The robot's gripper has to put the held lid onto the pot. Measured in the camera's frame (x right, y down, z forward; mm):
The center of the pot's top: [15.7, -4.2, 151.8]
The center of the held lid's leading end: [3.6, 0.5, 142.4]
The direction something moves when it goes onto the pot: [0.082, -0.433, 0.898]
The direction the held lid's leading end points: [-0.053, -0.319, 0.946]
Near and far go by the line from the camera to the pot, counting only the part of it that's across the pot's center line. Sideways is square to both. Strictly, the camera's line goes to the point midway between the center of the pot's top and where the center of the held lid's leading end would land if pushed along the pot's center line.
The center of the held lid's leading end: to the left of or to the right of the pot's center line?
Left
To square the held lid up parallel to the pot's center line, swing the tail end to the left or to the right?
Left
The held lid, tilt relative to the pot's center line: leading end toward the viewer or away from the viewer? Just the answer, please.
Away
